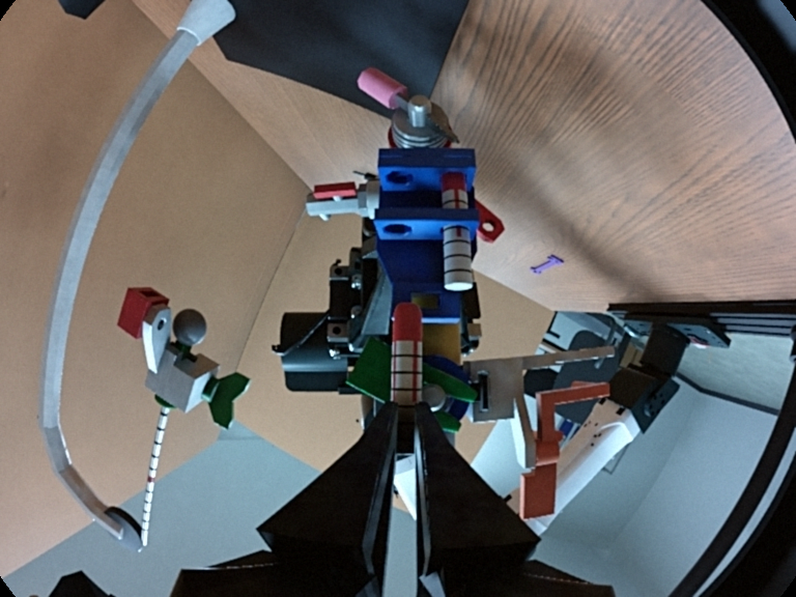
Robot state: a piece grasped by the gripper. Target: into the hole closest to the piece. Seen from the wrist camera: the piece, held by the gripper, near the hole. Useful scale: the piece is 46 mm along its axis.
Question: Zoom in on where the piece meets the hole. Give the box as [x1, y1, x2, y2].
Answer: [250, 170, 530, 450]
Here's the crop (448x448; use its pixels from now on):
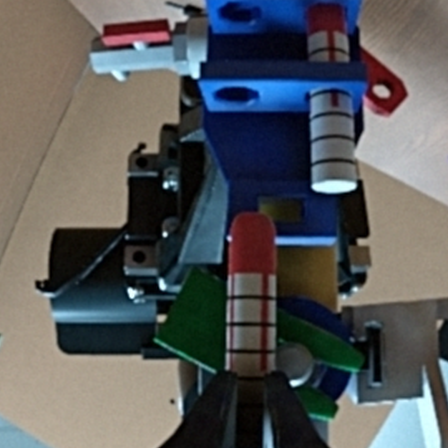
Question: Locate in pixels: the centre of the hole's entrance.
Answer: [237, 95]
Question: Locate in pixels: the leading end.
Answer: [253, 216]
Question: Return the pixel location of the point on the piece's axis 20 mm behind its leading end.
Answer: [251, 317]
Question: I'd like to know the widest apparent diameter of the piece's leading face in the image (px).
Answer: 39
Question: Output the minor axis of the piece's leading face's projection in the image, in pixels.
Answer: 9
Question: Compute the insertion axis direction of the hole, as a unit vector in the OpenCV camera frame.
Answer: [0.02, -0.98, 0.18]
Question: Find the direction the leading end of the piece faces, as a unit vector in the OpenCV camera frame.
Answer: [0.02, -0.97, 0.26]
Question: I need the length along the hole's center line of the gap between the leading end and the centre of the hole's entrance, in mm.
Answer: 27
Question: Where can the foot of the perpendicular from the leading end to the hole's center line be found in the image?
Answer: [235, 219]
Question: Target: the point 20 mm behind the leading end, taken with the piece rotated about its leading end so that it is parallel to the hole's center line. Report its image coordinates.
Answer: [251, 317]
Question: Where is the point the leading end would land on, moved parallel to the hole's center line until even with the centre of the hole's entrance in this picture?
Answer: [254, 88]
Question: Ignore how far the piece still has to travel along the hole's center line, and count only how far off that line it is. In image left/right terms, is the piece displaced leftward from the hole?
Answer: No
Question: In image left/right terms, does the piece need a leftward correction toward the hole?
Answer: Yes
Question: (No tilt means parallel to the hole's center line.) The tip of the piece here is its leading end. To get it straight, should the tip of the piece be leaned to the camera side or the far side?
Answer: Lean it 4° to the camera side.
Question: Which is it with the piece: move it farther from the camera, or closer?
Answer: Move it farther from the camera, 4 mm.
